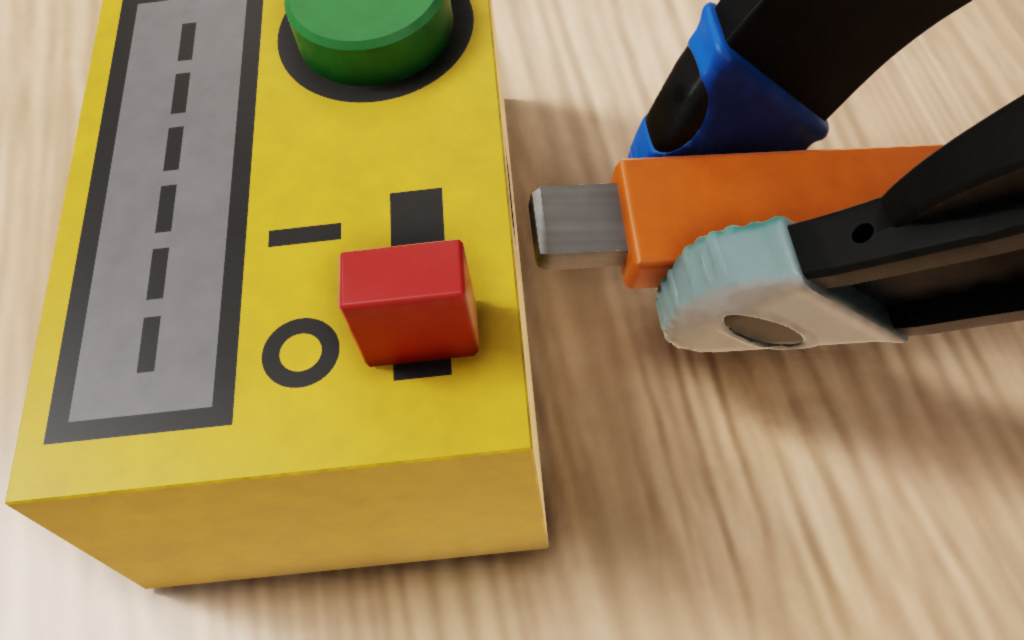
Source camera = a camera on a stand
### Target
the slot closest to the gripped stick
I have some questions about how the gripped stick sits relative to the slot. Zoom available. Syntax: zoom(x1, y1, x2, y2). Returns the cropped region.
zoom(490, 60, 850, 420)
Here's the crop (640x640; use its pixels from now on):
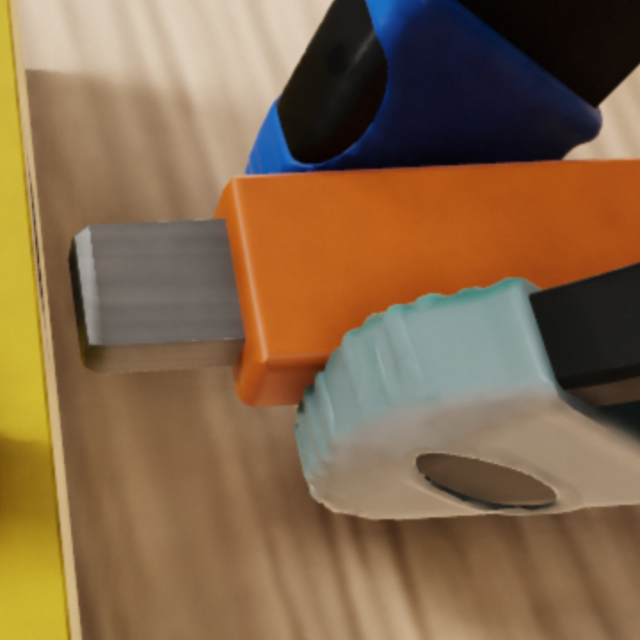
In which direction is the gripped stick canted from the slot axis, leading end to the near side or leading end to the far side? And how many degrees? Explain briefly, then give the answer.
If it were straight, the gripped stick would be seen about 90° from end-on
It's seen about 99° from end-on
Its back end leans 99 - 90 = 9° to the far side, so its leading end points to the near side
Answer: Near side, 9°
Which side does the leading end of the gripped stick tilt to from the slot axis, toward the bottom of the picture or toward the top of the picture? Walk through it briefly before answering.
Leading end at [76, 300]
30 mm back along its center line: [399, 282]
If it were straight, that would be at [411, 262]
The difference has a component of 19.6 px toward the bottom of the picture
At about 11.11 px/mm, that's 19.6 / 11.11 = 1.8 mm
Its back end leans asin(1.8 / 30) = 3° that way, so its leading end points toward the top of the picture
Answer: Up
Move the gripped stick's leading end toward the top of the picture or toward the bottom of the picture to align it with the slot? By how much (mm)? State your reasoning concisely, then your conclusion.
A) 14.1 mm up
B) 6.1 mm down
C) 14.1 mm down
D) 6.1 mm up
Leading end at [76, 300], slot at [35, 238]
Gap along the axis ≈ 3.2 mm
Pushed straight in, it lands at [41, 304]
Its miss has a component of 65.9 px toward the bottom of the picture
Scale that way ≈ 10.89 px/mm
Offset = 65.9 / 10.89 = 6.1 mm
Answer: D
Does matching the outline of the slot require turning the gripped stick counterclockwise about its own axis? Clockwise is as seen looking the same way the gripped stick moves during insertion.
No
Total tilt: 9°
